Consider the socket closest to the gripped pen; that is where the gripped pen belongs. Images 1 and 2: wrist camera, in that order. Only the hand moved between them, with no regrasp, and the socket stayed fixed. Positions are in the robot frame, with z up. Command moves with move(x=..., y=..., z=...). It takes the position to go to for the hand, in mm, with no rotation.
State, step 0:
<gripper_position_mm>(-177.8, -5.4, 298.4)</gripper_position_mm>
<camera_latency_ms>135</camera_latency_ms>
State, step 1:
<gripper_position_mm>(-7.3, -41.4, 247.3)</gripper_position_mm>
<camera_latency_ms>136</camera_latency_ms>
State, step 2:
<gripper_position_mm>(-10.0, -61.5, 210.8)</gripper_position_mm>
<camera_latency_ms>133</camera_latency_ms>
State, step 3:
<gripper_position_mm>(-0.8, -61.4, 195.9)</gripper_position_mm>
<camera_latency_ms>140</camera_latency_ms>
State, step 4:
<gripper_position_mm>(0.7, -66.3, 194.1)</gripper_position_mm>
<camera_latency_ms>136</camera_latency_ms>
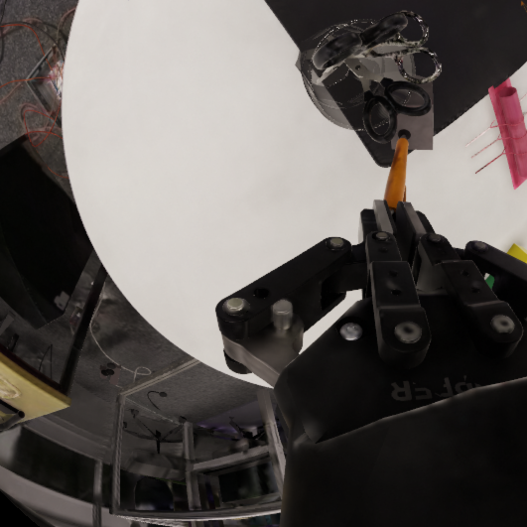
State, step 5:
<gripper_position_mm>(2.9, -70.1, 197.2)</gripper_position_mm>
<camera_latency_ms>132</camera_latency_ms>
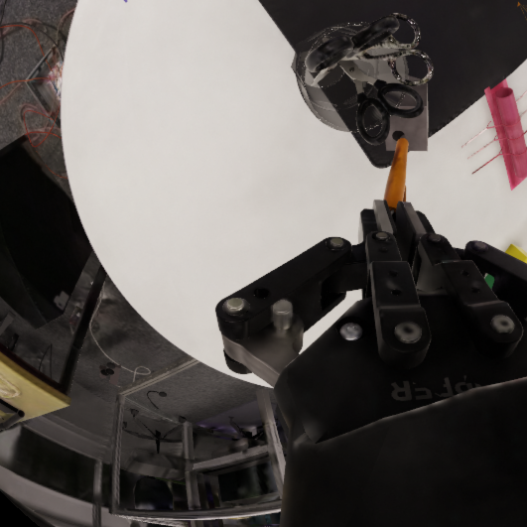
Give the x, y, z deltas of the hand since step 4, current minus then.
(2.2, -3.8, 3.1)
